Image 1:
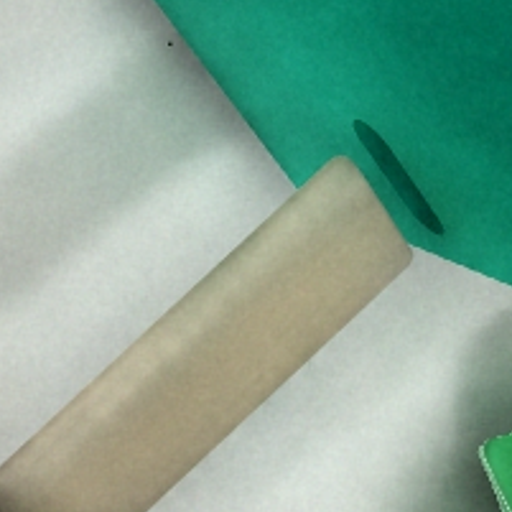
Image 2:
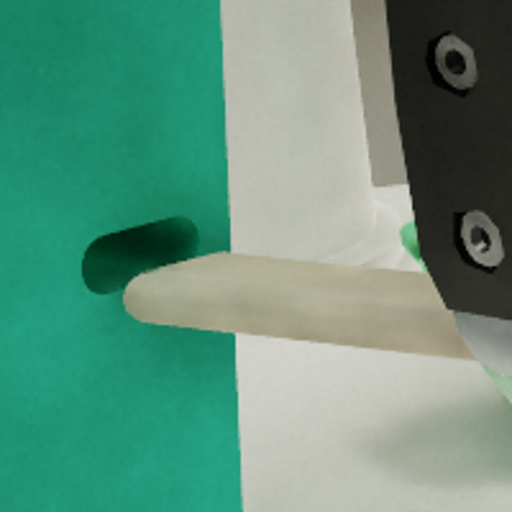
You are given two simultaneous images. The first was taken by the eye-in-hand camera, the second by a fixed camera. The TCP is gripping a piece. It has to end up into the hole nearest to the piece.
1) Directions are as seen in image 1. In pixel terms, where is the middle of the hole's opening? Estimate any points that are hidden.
[398, 178]
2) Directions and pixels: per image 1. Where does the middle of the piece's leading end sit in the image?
[379, 205]
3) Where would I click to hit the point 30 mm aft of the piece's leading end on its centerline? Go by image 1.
[157, 415]
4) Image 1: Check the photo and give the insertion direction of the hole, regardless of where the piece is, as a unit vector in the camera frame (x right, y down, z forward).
[0.74, -0.67, 0.02]
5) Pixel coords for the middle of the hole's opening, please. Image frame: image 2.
[140, 255]
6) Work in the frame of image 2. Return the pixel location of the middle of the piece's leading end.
[176, 286]
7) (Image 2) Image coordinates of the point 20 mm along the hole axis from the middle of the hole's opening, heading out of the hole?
[298, 288]
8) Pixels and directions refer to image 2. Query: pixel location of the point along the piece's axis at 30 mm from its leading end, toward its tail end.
[408, 307]
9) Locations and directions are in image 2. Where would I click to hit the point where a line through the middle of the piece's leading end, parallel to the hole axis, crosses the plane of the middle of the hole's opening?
[160, 282]
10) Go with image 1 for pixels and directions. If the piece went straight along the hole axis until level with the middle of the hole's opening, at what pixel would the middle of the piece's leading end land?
[394, 191]
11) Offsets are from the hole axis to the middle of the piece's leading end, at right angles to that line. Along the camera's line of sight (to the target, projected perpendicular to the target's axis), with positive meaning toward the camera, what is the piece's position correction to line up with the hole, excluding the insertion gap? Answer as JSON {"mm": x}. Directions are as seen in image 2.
{"mm": 3.2}
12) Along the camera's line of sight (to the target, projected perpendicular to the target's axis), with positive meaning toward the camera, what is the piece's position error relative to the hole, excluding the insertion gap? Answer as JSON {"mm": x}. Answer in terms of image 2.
{"mm": -3.2}
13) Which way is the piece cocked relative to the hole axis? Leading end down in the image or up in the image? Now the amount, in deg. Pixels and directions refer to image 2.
down, 5°
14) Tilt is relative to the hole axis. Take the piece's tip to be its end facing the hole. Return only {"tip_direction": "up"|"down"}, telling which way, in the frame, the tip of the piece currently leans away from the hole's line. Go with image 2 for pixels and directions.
{"tip_direction": "down"}
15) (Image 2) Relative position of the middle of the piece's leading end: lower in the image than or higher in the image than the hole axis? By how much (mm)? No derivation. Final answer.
lower, 2.1 mm
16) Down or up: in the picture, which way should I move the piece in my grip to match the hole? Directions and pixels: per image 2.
up
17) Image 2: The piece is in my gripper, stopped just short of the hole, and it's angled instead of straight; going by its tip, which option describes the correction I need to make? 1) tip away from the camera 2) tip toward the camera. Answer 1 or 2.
2
